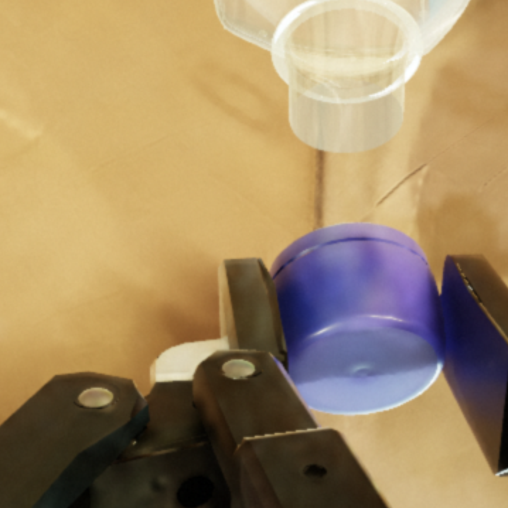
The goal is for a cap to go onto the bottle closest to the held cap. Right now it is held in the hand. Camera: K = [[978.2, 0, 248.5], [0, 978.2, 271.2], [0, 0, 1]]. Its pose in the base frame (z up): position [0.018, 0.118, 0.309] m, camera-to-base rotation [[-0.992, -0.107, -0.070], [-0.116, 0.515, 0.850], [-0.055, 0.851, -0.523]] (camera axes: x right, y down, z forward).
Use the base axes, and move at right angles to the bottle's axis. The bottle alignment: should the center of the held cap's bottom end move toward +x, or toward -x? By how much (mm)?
+x, 0.4 mm
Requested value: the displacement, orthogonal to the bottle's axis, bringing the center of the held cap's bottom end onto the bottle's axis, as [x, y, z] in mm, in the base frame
[0.4, -0.7, 0.0]
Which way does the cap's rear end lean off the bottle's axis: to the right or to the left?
Right
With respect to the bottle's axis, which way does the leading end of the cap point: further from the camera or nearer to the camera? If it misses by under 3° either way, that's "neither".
Further
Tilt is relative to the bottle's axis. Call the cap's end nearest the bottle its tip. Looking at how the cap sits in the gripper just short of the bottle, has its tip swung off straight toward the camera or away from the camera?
Its tip has swung 9° away from the camera.
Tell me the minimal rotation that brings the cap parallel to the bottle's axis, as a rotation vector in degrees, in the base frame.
[-10, 5, 0]
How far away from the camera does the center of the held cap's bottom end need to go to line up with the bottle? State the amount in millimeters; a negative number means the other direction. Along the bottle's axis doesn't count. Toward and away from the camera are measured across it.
-0.7
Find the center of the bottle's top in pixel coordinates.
[345, 118]
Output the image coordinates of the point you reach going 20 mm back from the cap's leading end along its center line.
[361, 364]
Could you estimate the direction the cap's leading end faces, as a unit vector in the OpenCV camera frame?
[-0.06, -0.75, 0.66]
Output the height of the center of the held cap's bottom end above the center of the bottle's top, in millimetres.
36.9 mm
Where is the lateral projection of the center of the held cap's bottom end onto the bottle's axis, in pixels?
[345, 274]
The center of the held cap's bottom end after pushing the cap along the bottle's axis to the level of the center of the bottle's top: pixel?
[347, 121]
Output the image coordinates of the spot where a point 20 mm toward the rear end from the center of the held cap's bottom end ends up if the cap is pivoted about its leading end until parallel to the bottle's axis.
[346, 374]
